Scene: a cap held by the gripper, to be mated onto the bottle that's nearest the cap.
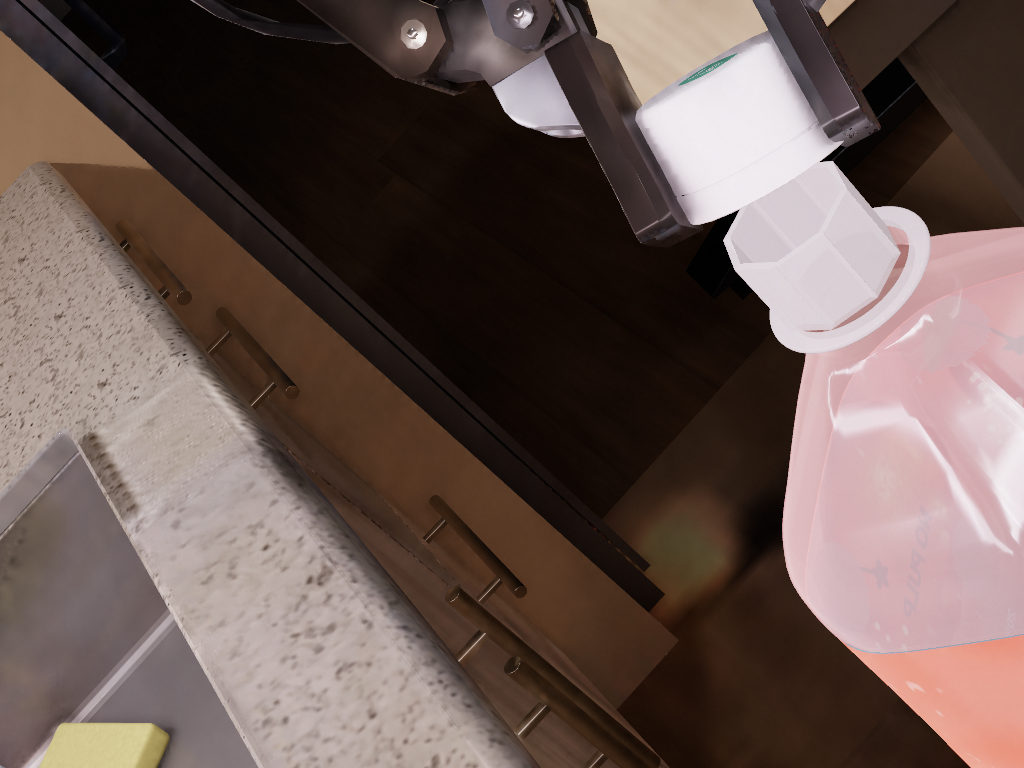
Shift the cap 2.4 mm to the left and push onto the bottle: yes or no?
No. Tilt the cap's tail end 10.8° to the left and 21.9° nearer to the camera, pivoting on its leading end. Then make that move, and slide it straight on.
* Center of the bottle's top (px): [783, 215]
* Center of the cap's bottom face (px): [769, 178]
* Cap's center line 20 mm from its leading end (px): [712, 78]
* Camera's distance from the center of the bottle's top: 35.1 cm
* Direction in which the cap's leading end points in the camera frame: [0.52, 0.83, 0.19]
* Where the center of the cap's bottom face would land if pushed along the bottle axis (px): [793, 205]
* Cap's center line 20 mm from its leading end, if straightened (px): [703, 101]
